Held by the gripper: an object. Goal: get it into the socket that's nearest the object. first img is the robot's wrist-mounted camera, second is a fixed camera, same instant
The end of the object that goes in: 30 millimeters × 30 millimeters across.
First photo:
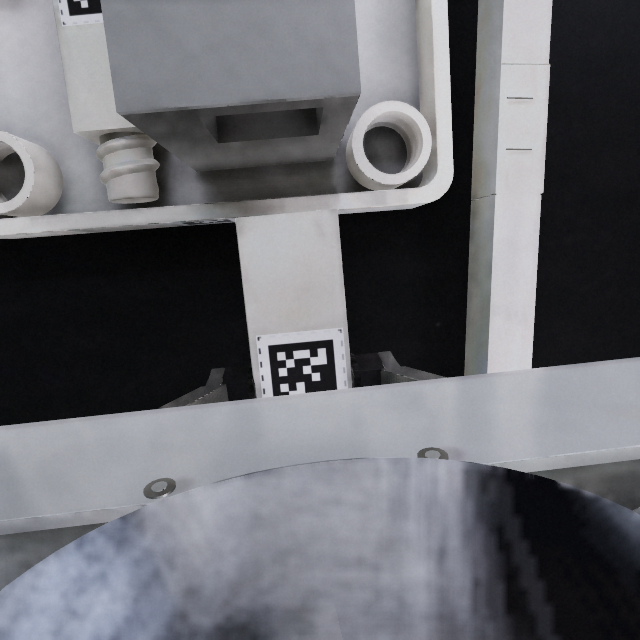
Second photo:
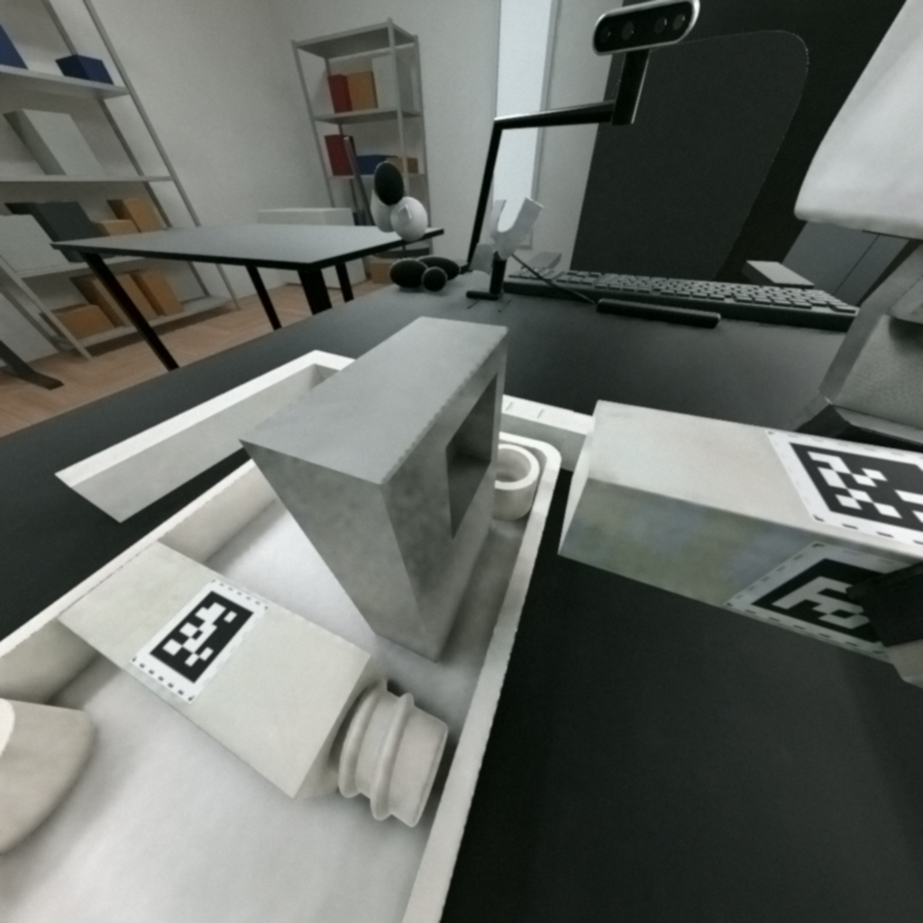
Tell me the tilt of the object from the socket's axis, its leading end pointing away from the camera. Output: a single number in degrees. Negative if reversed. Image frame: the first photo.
1

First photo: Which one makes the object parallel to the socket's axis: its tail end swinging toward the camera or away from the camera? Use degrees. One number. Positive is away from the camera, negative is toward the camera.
1

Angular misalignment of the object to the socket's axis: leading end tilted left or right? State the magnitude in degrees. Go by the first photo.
0°

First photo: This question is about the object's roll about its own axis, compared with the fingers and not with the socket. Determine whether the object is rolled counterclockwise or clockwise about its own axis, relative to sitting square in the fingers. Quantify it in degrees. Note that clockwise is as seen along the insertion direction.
Counterclockwise, 1°

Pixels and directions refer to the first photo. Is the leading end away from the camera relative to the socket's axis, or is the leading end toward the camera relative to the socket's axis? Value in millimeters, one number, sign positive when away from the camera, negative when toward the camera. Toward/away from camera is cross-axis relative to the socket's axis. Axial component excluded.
1.8

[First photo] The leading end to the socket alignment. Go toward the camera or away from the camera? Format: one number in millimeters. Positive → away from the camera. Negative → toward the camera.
-1.8
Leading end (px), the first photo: (287, 217)
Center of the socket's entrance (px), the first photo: (265, 127)
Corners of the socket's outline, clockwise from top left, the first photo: (198, 117), (323, 107), (318, 134), (218, 143)
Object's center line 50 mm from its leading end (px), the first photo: (302, 369)
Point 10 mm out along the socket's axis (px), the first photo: (268, 160)
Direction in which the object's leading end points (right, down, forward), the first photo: [-0.09, -0.99, -0.13]
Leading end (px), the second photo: (577, 477)
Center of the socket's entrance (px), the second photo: (474, 456)
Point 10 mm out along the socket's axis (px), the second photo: (509, 465)
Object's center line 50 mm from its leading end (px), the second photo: (823, 537)
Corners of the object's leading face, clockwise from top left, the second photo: (598, 399), (587, 476), (557, 555), (572, 478)
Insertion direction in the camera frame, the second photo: [-0.92, -0.25, 0.29]
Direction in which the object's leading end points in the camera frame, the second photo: [-0.92, -0.24, 0.30]
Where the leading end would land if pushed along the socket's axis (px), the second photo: (479, 452)
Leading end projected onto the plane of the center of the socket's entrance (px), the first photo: (278, 127)

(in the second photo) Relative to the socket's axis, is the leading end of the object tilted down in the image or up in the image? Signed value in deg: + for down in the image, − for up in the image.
1
